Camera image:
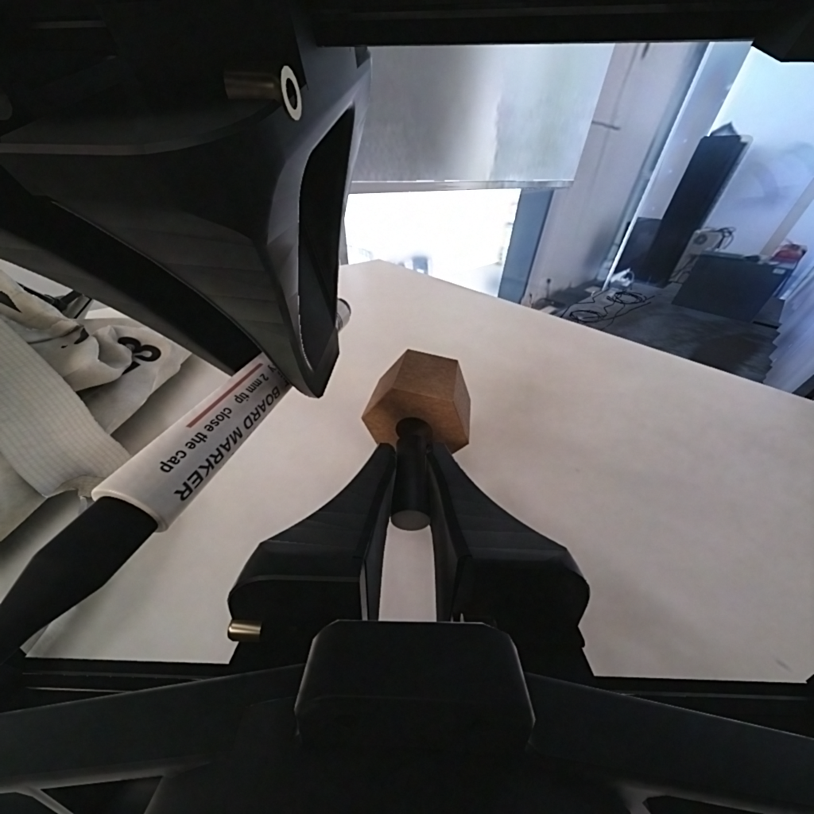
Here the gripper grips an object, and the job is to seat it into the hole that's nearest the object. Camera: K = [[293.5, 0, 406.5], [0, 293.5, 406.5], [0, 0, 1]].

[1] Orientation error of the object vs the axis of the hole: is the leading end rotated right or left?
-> left
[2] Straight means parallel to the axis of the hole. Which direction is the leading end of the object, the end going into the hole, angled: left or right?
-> left
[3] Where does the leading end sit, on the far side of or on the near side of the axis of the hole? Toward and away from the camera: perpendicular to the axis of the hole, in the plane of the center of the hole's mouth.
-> far side
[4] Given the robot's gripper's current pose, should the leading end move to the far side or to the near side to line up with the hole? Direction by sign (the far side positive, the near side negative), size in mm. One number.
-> -5.5
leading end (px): (412, 445)
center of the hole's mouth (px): (414, 431)
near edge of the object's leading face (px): (415, 434)
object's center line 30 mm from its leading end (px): (410, 507)
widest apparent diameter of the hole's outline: 38 px
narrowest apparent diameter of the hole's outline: 27 px
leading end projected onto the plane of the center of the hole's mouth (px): (413, 440)
